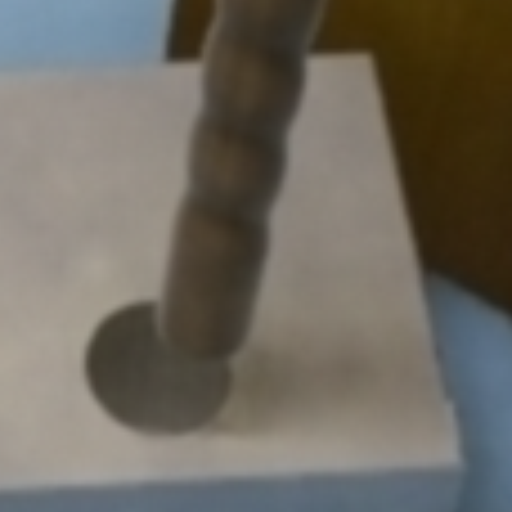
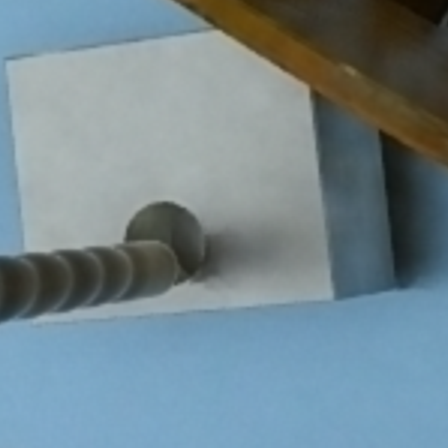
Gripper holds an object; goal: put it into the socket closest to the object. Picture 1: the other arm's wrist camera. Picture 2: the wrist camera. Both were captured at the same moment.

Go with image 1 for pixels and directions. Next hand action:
Shift the object 3.0 mm to the left and 2.5 mm further from the camera. Then slide it straight in.
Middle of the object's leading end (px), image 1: (203, 325)
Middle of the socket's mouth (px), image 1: (158, 367)
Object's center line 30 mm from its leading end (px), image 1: (244, 116)
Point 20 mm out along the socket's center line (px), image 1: (177, 237)
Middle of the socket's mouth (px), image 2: (164, 244)
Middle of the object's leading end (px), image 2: (152, 268)
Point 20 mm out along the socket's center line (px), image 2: (115, 247)
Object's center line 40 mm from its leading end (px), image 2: (47, 282)
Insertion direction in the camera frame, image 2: [0.46, 0.05, 0.89]
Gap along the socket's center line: 12.2 mm
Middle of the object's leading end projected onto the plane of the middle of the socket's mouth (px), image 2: (181, 265)
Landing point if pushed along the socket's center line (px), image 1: (190, 402)

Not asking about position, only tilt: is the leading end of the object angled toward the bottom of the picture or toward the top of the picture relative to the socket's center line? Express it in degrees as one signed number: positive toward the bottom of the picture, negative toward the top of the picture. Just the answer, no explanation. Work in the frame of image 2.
-1
